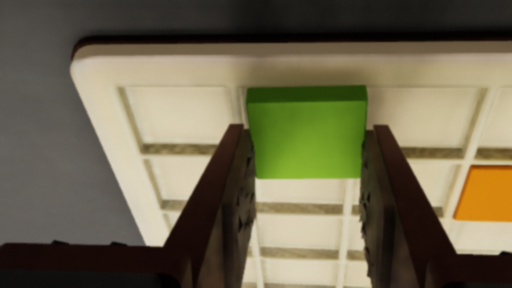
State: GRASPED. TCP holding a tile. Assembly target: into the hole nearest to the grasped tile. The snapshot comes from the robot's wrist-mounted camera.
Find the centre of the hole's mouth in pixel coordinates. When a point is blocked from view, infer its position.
x=296, y=124
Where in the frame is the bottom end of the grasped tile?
x=307, y=128
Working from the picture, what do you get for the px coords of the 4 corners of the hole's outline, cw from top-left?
x=237, y=85, x=355, y=87, x=348, y=158, x=246, y=155
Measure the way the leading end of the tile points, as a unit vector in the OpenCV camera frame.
[0.06, -0.72, 0.69]
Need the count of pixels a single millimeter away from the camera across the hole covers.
2.6
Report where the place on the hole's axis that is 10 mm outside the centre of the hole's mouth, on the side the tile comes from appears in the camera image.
x=294, y=156
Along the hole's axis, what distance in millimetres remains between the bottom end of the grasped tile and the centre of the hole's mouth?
5 mm
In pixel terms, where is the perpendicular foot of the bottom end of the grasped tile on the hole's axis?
x=295, y=140
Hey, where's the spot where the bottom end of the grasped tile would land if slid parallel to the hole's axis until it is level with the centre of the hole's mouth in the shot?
x=308, y=112
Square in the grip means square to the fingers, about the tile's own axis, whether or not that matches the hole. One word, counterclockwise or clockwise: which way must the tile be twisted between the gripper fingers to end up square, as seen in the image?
clockwise
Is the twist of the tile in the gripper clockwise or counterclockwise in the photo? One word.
counterclockwise
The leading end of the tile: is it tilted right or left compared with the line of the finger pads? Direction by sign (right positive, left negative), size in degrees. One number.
0
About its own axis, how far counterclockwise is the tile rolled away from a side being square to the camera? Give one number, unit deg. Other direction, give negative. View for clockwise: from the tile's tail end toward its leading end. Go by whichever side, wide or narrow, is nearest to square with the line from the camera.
2
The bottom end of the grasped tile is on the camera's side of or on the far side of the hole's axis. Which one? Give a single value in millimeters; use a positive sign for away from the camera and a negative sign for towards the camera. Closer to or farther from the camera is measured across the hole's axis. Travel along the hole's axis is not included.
-5
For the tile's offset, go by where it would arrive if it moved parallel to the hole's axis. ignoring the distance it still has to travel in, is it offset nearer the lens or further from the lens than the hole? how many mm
nearer the lens, 5 mm
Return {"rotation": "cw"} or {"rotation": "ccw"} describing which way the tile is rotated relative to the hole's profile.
{"rotation": "ccw"}
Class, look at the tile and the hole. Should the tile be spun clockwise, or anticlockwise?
clockwise
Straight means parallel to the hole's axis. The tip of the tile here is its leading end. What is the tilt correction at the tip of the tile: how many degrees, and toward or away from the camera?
6° toward the camera
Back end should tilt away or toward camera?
away
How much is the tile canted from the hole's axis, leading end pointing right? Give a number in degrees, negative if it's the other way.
-1
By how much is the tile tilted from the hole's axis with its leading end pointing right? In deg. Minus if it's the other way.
-1
